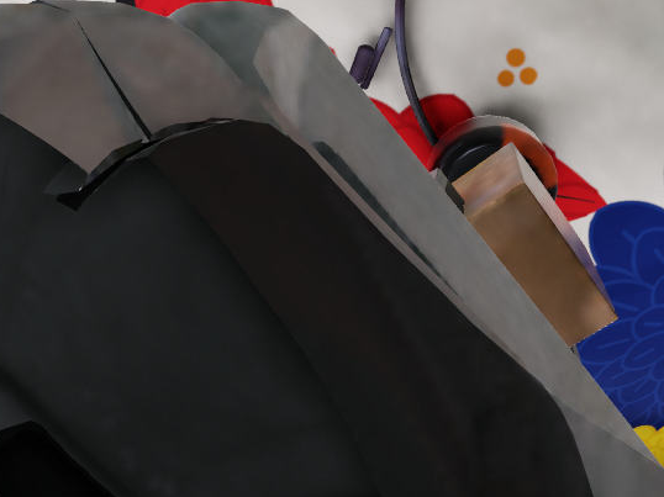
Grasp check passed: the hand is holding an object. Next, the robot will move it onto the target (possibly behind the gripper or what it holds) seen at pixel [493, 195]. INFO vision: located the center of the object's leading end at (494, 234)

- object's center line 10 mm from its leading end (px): (495, 243)
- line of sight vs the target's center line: 26.9°
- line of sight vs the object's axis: 23.3°
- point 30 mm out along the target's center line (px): (504, 228)
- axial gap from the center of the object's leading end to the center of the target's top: 15.8 mm
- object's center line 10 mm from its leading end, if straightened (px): (497, 246)
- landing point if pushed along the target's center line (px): (489, 217)
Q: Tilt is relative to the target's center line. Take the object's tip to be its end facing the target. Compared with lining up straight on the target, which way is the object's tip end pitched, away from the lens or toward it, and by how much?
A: Away from the lens, 8.8°
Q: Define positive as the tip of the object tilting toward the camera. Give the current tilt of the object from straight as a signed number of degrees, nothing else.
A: -8.8
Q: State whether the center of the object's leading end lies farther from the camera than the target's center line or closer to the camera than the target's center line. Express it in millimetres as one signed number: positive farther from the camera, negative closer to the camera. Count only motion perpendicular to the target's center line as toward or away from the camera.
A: 10.2
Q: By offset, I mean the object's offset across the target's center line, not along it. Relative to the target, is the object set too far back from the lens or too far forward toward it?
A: Too far back from the lens, 10.2 mm.
